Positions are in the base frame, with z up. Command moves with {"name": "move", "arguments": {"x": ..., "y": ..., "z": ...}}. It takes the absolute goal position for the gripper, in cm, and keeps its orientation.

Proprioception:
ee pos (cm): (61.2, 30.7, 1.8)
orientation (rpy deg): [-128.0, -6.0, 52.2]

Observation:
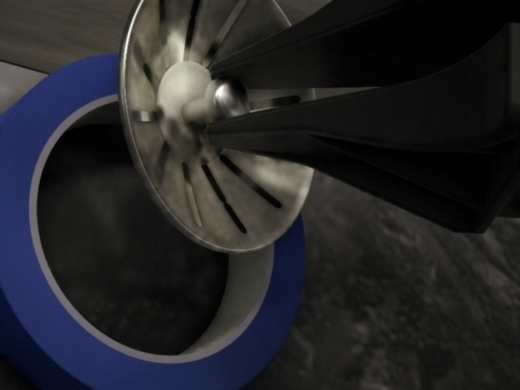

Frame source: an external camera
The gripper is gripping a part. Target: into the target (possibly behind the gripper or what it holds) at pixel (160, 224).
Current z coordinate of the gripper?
1.8 cm
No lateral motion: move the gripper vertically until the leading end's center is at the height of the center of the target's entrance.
{"name": "move", "arguments": {"x": 61.2, "y": 30.7, "z": 0.4}}
